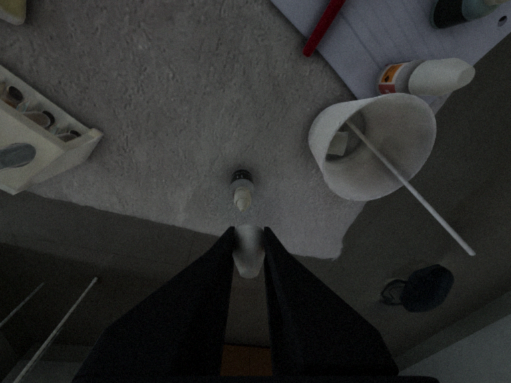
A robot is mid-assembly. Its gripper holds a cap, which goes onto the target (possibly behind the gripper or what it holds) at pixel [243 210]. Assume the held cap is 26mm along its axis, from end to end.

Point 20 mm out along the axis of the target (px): (242, 228)
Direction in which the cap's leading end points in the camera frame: [-0.04, -0.68, 0.73]
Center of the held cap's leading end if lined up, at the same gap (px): (242, 234)
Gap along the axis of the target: 25 mm
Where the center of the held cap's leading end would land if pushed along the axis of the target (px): (248, 210)

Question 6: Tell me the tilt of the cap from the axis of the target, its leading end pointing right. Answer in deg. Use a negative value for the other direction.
0
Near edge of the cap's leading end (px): (248, 224)

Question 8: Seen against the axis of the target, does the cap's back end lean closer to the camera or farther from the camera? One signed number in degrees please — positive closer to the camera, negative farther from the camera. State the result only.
-13

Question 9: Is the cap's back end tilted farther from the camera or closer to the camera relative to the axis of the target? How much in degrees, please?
Farther, 13°
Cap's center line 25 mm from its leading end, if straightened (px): (249, 268)

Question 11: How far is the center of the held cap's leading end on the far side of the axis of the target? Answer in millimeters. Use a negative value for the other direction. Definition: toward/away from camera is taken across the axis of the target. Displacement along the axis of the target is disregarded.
0
